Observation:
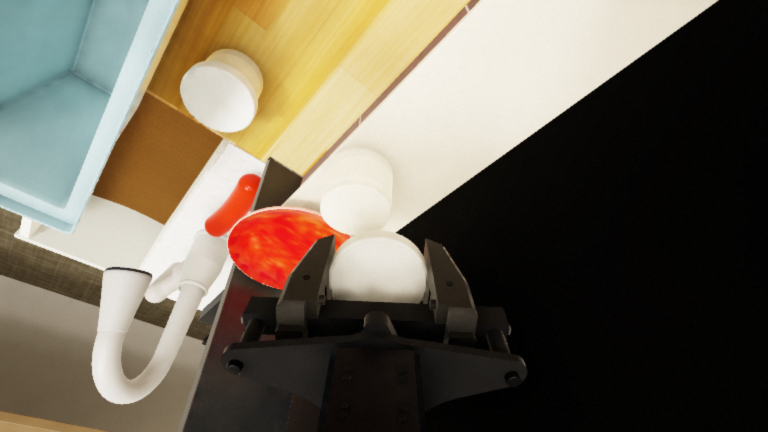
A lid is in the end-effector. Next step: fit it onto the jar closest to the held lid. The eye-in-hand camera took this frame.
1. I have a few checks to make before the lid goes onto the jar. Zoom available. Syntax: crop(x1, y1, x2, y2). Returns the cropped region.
crop(270, 140, 510, 380)
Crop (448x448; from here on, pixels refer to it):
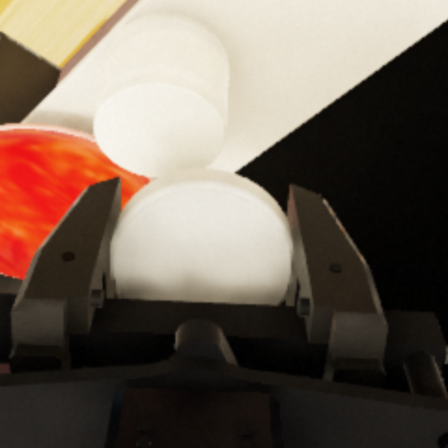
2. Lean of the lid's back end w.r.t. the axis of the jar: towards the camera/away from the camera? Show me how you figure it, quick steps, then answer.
If it were straight, the lid would be seen about 54° from end-on
It's seen about 31° from end-on
Its back end leans 54 - 31 = 23° towards the camera, so its leading end points away from the camera
=> Towards
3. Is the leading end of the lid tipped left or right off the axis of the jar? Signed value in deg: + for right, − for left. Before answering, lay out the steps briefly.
Leading end at [202, 249]
10 mm back along its center line: [201, 271]
If it were straight, that would be at [201, 283]
The difference has a component of 0.6 px left
At about 4.19 px/mm, that's 0.6 / 4.19 = 0.1 mm
Its back end leans asin(0.1 / 10) = 1° that way, so its leading end points right
=> 1
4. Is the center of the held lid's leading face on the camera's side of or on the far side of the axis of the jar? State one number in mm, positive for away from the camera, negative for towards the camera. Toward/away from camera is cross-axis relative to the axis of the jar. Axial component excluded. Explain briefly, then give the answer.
Leading end at [202, 249], jar at [159, 135]
Gap along the axis ≈ 42.3 mm
Pushed straight on, it lands at [208, 130]
Its miss has a component of 8.6 px towards the camera
Scale that way ≈ 2.41 px/mm
Offset = 8.6 / 2.41 = 3.6 mm
=> -3.6
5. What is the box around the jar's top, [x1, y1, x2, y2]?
[94, 85, 225, 178]
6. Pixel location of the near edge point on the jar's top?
[162, 84]
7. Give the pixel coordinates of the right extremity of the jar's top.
[226, 140]
